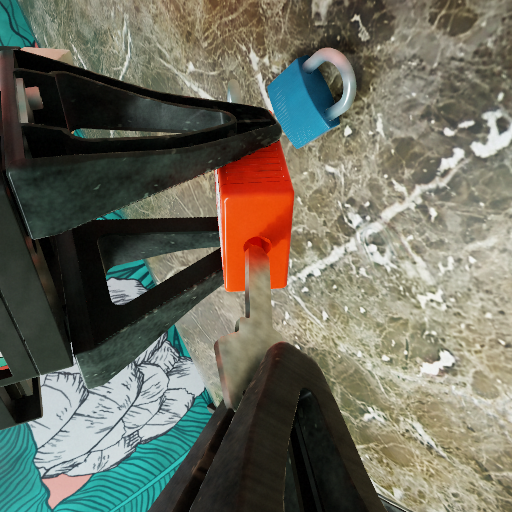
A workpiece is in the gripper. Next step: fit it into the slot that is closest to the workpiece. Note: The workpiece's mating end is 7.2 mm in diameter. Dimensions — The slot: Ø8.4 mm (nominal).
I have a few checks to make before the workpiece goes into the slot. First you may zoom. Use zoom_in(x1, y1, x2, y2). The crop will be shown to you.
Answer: zoom_in(180, 210, 310, 340)
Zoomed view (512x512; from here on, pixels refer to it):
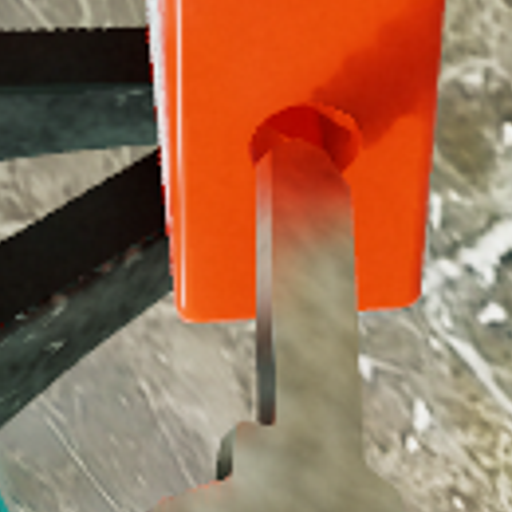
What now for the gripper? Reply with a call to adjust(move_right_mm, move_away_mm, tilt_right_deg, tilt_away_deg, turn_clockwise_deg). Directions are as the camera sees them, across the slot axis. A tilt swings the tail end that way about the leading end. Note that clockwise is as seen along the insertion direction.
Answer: adjust(0.2, 0.1, 6, 2, 0)
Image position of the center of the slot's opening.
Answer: [305, 145]
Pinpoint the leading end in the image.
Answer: [303, 151]
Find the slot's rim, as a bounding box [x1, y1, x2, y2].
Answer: [249, 103, 361, 186]
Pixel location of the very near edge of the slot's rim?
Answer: [297, 103]
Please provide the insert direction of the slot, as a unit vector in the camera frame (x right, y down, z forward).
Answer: [-0.11, -0.69, 0.72]
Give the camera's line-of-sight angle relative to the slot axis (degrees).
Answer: 43
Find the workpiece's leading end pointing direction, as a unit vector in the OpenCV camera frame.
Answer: [-0.01, -0.68, 0.73]
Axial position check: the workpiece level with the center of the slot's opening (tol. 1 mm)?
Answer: Yes
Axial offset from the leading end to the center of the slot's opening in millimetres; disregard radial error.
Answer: 0.7 mm
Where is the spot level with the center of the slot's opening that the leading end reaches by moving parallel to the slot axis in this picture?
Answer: [302, 144]
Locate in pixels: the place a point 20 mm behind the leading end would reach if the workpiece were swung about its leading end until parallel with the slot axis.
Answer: [338, 353]
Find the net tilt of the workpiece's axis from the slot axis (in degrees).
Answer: 6
